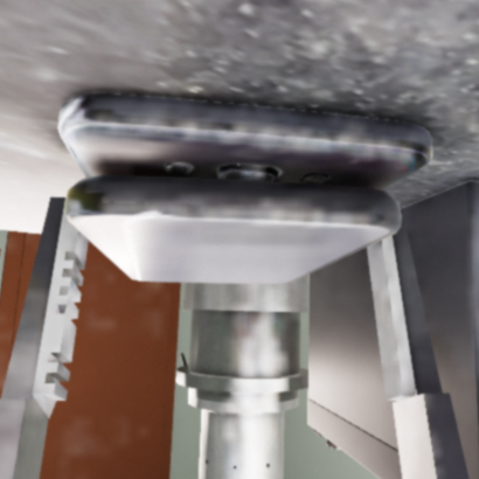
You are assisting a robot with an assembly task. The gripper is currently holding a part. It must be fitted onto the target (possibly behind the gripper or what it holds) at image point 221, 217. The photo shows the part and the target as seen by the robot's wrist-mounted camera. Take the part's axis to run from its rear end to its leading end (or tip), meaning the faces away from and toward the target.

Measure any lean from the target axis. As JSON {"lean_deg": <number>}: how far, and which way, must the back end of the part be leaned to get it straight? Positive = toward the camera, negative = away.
{"lean_deg": -2.2}
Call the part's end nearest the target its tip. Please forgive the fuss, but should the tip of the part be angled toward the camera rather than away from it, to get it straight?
Yes
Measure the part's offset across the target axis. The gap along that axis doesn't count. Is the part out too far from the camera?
Yes
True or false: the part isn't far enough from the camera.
False
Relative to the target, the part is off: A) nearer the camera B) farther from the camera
B
